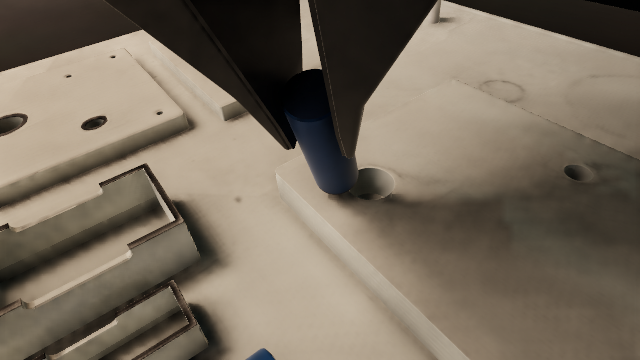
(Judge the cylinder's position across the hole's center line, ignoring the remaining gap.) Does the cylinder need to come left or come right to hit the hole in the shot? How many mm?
Right, 12.1 mm
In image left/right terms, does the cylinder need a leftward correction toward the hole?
No
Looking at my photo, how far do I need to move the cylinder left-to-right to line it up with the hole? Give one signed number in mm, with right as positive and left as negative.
+12.1 mm
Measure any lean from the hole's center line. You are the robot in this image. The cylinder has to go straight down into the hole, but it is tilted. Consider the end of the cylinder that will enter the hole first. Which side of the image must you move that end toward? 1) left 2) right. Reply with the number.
1
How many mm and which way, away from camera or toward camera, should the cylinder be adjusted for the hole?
2.0 mm away from the camera.
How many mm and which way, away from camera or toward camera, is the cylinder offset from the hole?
2.0 mm toward the camera.
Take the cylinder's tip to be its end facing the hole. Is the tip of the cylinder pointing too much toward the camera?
No
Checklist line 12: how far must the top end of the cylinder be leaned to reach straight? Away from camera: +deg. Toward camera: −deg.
24°
